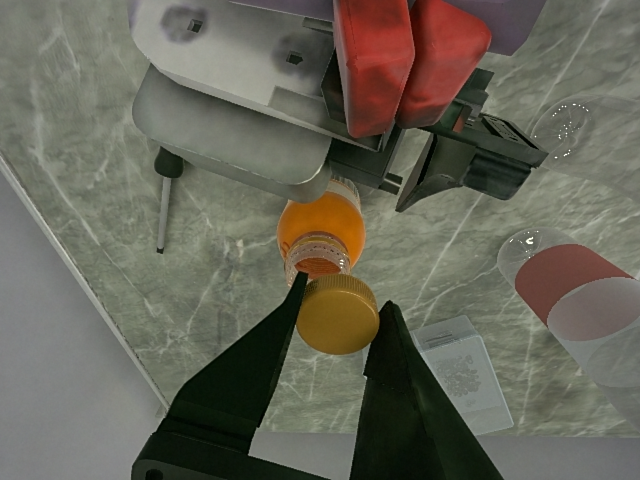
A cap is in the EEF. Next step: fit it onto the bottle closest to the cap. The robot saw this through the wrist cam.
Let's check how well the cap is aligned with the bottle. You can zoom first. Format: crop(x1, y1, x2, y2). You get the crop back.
crop(210, 230, 400, 420)
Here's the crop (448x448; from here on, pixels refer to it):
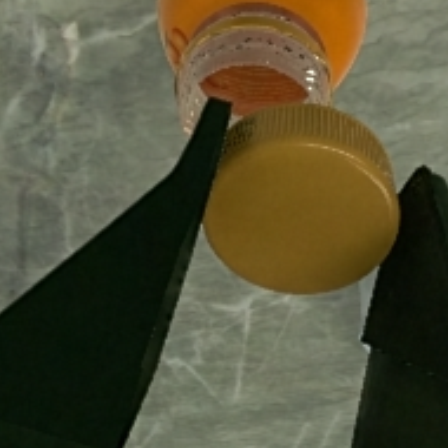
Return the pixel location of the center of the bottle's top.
[250, 119]
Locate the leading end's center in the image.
[299, 183]
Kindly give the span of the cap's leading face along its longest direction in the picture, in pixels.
187 px
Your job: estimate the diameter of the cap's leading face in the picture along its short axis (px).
152 px
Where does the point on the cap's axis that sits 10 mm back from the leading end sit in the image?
[299, 214]
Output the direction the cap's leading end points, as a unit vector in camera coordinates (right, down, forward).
[0.07, -0.40, 0.91]
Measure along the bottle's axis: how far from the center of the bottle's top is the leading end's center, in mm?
18.2 mm
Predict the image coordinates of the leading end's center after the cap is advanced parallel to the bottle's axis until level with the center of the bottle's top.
[299, 128]
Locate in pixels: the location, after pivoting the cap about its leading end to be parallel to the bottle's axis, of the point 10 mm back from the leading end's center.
[299, 218]
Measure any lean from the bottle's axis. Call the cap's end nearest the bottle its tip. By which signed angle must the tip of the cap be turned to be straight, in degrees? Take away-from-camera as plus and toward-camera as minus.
-6.7°
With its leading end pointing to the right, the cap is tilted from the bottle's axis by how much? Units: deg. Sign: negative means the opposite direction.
0.9
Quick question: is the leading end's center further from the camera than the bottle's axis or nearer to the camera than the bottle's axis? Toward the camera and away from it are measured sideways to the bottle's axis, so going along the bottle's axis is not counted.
Further
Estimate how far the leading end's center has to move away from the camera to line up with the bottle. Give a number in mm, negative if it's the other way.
-2.1
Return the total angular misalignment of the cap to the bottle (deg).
6.7°
